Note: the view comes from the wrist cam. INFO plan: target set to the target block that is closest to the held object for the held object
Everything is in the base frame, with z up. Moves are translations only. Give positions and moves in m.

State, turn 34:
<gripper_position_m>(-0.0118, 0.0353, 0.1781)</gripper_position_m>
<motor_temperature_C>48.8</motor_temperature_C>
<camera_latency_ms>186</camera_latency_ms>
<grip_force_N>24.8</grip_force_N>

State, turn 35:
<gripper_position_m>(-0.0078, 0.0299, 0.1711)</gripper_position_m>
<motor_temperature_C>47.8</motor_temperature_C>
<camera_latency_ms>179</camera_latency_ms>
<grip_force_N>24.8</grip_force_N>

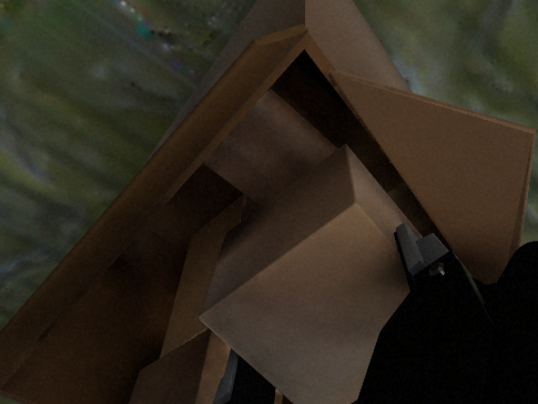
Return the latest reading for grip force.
24.8 N

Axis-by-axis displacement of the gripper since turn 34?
(0.0040, -0.0054, -0.0070)

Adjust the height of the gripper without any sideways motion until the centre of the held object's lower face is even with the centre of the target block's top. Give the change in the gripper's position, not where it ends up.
(0.0000, 0.0000, -0.0746)
